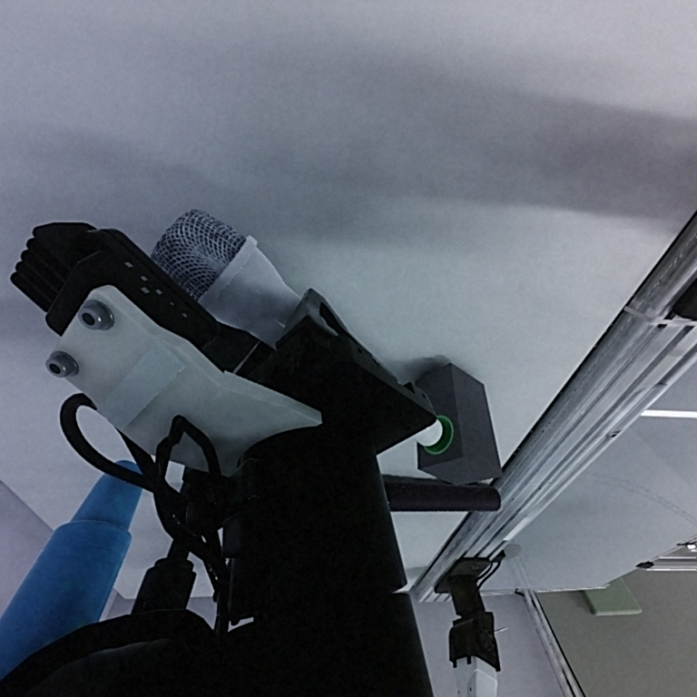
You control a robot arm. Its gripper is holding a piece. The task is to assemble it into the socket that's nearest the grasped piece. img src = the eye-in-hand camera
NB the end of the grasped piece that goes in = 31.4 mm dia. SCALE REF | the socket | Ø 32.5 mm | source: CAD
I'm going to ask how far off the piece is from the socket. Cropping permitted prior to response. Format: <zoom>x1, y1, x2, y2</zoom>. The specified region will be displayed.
<zoom>380, 400, 480, 500</zoom>
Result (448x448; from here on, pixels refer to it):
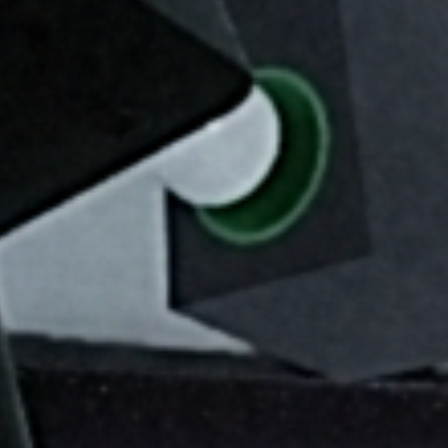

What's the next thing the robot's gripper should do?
Tilt the piece's rear end 7.5° down in the image and 6.5° away from the camera, pivoting on its leading end. Shift the piece 1.2 mm up in the image and 9.2 mm away from the camera. Then guide it straight in.

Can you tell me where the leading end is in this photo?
(222,144)

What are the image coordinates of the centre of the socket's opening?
(254,153)

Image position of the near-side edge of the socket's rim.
(311,181)

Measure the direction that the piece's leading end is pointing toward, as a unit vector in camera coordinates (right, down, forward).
[0.68, 0.55, 0.48]

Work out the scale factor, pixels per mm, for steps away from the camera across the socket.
3.7

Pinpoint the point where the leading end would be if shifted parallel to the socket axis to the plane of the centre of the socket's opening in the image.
(283,174)
